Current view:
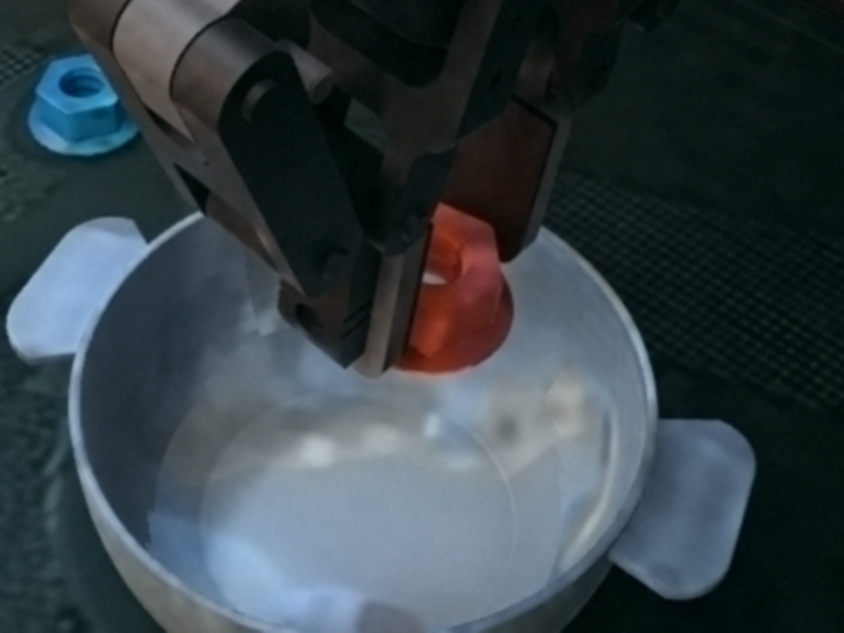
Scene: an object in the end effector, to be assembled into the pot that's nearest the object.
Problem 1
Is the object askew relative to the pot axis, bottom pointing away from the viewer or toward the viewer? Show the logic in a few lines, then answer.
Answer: If it were straight, the object would be seen about 41° from end-on
It's seen about 39° from end-on
Its rear end leans 41 - 39 = 2° toward the viewer, so its bottom points away from the viewer
Final answer: Away
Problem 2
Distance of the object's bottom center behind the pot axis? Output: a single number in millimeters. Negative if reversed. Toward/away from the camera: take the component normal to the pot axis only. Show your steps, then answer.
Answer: Bottom at [421, 300], pot at [363, 375]
Gap along the axis ≈ 31.0 mm
Pushed straight in, it lands at [413, 405]
Its miss has a component of 26.0 px toward the viewer
Scale that way ≈ 4.1 px/mm
Offset = 26.0 / 4.1 = 6.3 mm
Final answer: -6.3
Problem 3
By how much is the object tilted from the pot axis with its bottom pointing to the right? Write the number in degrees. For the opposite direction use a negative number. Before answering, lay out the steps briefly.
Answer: Bottom at [421, 300]
10 mm back along its center line: [429, 265]
If it were straight, that would be at [424, 262]
The difference has a component of 5.3 px to the right
At about 5.72 px/mm, that's 5.3 / 5.72 = 0.9 mm
Its rear end leans asin(0.9 / 10) = 5° that way, so its bottom points to the left
Final answer: -5
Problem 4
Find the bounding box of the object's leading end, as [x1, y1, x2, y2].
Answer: [330, 229, 513, 376]
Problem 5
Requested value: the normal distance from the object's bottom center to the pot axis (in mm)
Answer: 12.0 mm
